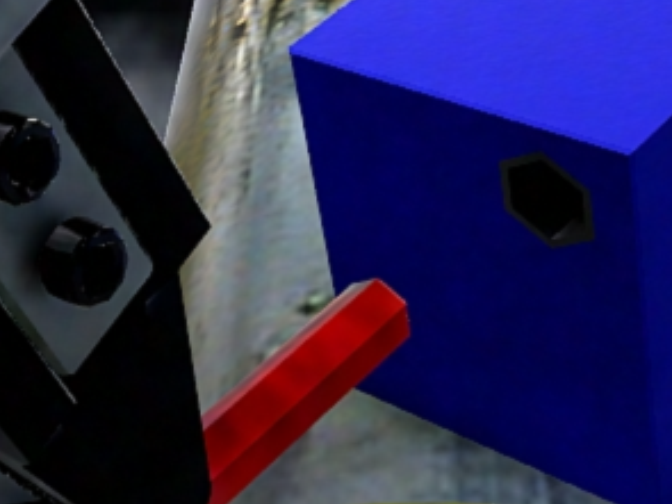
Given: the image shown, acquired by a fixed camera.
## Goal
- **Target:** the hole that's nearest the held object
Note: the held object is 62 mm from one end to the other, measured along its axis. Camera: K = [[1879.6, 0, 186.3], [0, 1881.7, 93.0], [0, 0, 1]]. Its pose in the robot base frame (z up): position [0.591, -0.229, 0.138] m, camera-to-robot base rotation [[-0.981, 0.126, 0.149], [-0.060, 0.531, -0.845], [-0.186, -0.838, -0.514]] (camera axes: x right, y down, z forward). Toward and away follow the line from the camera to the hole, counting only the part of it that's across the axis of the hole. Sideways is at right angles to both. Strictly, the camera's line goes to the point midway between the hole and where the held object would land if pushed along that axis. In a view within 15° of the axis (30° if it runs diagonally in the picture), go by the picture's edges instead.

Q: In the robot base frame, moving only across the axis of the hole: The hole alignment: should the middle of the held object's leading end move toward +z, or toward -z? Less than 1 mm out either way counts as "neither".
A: +z
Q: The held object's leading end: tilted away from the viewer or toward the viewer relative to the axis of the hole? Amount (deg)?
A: 2° away
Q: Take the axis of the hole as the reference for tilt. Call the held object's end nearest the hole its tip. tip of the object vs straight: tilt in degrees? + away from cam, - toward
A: +2°
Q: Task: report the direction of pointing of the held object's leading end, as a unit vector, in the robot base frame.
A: [-0.62, -0.78, -0.02]
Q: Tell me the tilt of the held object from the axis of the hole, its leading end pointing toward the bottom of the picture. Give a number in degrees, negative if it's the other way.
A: 0
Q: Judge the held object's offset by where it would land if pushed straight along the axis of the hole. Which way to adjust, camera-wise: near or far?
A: Near.
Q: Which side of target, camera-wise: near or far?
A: Far.
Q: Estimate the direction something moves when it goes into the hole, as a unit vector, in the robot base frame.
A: [-0.64, -0.77, 0.00]
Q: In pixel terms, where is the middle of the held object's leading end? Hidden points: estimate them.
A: (384, 306)
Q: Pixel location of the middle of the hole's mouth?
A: (546, 200)
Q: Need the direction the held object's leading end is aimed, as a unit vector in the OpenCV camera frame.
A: [0.66, -0.48, 0.58]
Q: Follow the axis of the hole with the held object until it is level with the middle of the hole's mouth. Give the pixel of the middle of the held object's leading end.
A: (481, 219)
